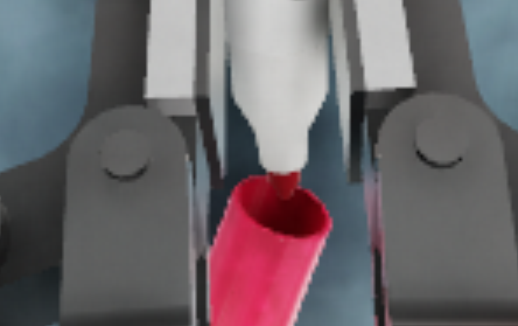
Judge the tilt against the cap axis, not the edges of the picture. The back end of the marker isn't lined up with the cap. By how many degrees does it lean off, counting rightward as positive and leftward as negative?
-19.7°
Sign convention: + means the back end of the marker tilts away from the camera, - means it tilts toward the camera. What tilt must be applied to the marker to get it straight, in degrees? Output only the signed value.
+5.8
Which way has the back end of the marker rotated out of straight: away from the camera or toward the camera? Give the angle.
Toward the camera, 5.8°
